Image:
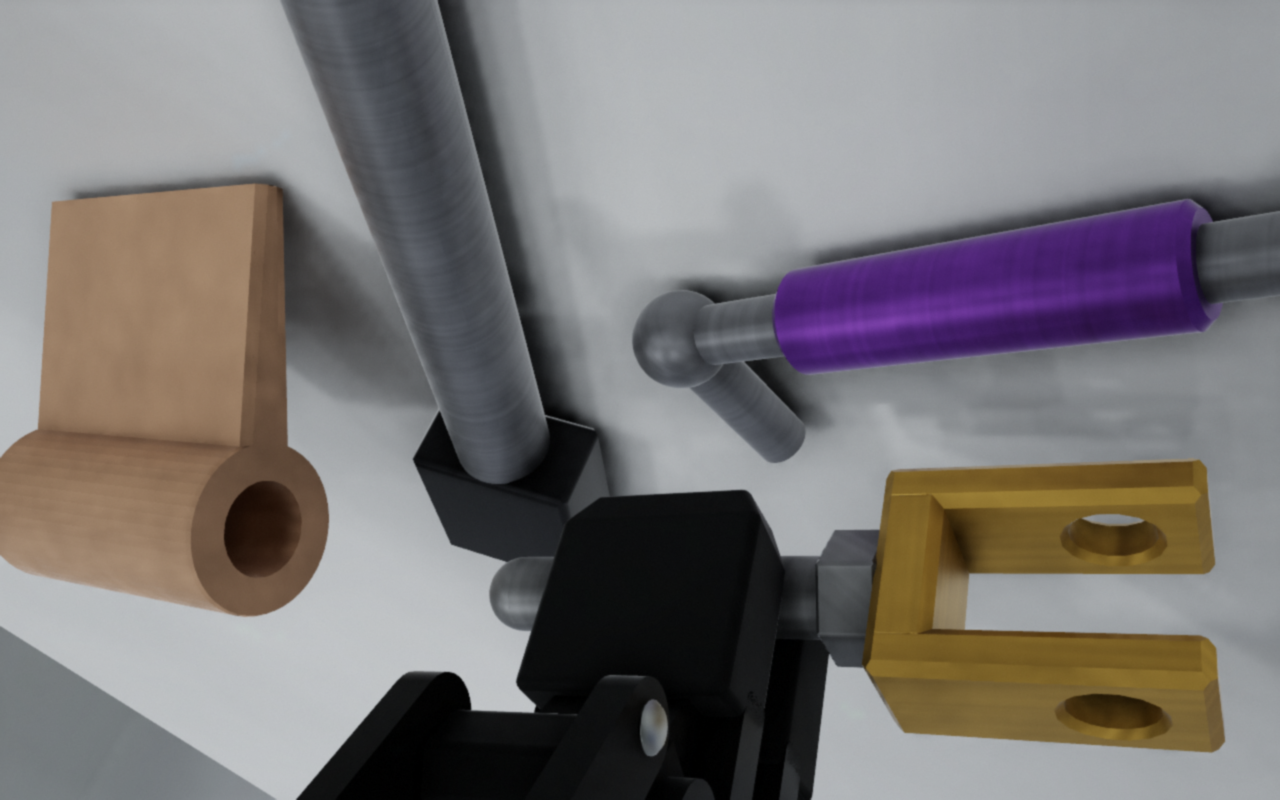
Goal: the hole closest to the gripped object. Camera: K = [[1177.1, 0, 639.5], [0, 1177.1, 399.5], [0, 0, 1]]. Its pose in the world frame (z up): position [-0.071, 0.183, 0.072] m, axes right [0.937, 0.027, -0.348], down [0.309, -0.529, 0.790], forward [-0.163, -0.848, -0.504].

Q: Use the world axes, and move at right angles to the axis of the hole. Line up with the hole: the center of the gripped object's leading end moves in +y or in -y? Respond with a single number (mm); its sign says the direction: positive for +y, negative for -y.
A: 1.0

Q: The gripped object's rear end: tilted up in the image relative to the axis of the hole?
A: Yes

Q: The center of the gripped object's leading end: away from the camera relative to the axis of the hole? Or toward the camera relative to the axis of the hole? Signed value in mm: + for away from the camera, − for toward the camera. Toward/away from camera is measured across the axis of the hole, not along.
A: -0.1

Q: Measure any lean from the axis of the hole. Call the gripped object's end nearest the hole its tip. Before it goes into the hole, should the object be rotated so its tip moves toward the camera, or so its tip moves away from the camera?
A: It should be rotated so its tip moves away from the camera.

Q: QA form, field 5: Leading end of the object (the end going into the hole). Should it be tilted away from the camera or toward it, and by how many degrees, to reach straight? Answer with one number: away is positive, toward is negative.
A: 4°

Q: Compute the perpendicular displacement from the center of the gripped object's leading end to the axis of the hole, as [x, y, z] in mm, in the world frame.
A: [-0.5, 1.0, -2.8]

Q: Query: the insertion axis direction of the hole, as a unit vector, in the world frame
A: [-0.89, -0.45, 0.00]
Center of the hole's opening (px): (264,529)
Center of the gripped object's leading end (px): (495,593)
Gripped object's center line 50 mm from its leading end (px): (1034,600)
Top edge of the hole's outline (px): (273,481)
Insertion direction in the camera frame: [-0.85, -0.04, 0.53]
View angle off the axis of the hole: 41 deg
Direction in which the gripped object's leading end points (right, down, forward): [-0.89, 0.06, 0.45]
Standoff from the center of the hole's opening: 33.9 mm
